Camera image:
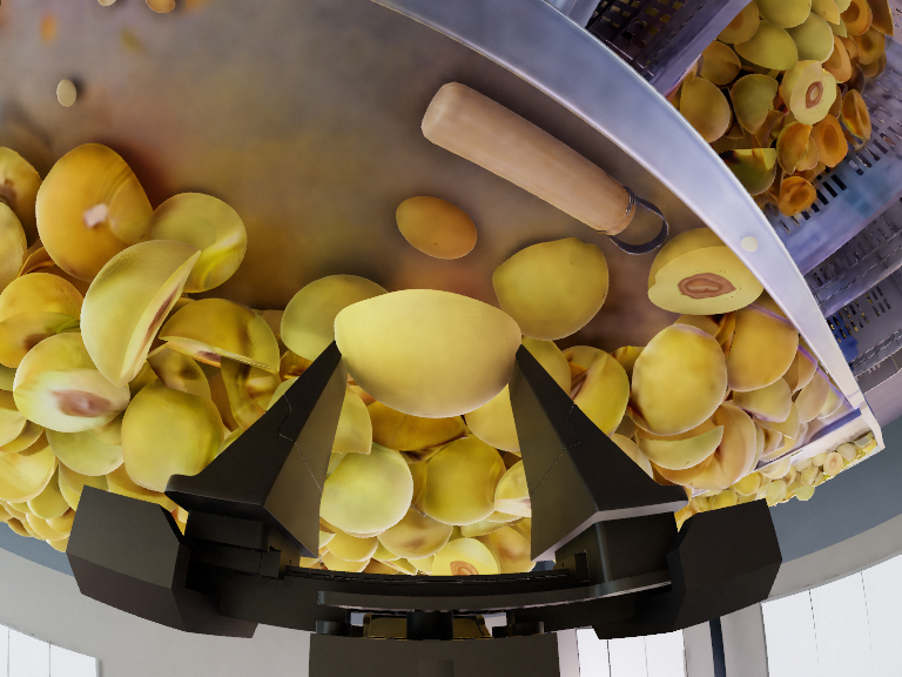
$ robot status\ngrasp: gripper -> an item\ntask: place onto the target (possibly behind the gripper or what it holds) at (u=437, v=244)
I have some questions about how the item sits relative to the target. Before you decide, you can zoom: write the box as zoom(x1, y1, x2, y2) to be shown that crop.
zoom(260, 140, 560, 440)
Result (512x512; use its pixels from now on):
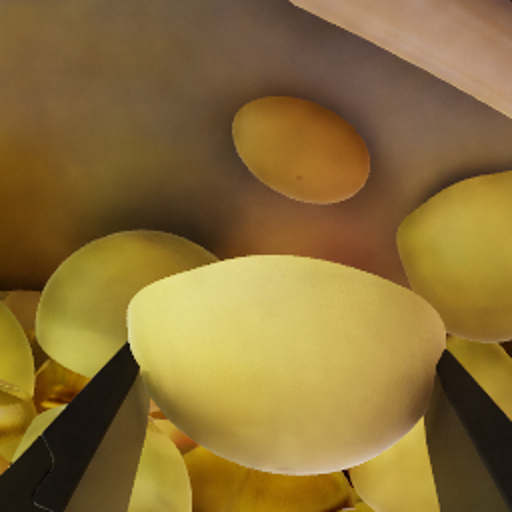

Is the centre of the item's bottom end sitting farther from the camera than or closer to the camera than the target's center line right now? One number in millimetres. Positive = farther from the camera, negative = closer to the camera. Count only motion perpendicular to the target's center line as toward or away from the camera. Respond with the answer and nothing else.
0

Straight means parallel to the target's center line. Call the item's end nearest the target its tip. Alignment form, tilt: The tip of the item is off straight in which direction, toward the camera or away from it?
The tip is off straight by 11° toward the camera.

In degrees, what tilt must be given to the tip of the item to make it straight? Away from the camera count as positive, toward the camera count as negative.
+11°

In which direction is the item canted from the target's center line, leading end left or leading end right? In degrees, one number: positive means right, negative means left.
1

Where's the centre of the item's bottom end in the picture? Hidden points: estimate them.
[290, 334]

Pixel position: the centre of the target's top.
[302, 179]

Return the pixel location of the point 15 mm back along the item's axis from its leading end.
[291, 401]

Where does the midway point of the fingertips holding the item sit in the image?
[291, 353]

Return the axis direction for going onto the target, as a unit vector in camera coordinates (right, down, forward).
[-0.05, -0.82, 0.58]

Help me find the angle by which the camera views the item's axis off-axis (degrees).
65

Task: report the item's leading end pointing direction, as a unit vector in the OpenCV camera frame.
[-0.02, -0.91, 0.41]

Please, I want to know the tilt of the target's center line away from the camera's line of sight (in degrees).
42

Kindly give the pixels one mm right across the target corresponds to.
3.9

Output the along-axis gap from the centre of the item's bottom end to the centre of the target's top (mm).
49

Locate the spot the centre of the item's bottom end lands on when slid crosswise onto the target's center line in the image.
[308, 334]

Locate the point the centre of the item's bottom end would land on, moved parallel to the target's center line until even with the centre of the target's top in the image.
[287, 178]

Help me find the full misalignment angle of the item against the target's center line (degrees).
11
